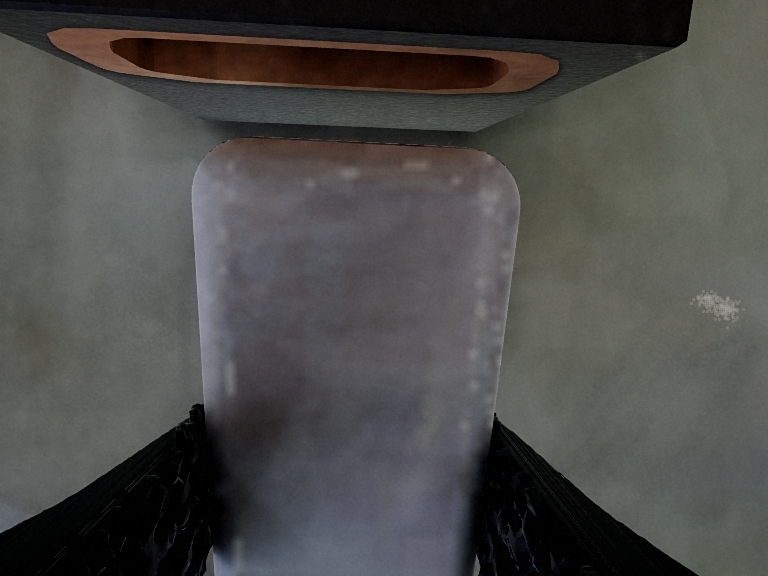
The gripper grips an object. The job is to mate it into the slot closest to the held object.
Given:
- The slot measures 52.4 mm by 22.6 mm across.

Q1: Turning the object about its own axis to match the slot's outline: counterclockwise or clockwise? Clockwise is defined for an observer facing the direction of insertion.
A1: clockwise
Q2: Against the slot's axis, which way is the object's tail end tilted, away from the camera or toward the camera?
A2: away
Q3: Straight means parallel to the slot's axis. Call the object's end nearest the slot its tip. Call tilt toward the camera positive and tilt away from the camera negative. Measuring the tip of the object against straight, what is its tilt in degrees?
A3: +4.6°
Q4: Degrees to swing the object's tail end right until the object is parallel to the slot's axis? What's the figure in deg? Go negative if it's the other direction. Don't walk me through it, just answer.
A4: +0.5
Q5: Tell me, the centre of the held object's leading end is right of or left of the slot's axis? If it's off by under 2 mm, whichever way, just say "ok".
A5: right
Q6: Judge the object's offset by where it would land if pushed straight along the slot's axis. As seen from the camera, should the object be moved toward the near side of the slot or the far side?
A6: near
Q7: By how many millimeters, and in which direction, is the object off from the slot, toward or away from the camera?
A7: 4.1 mm away from the camera
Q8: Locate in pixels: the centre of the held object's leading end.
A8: [360, 141]
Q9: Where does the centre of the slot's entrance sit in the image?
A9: [318, 69]
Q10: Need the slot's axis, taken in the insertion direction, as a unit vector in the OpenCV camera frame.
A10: [0.03, -0.98, -0.21]
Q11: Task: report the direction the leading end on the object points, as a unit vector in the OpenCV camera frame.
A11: [0.05, -0.96, -0.28]
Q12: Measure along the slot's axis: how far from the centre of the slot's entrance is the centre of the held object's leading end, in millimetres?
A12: 9.2 mm
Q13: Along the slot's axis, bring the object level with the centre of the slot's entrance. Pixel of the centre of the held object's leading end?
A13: [362, 77]
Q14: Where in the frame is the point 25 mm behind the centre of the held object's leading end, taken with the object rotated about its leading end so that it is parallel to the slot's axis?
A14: [356, 299]
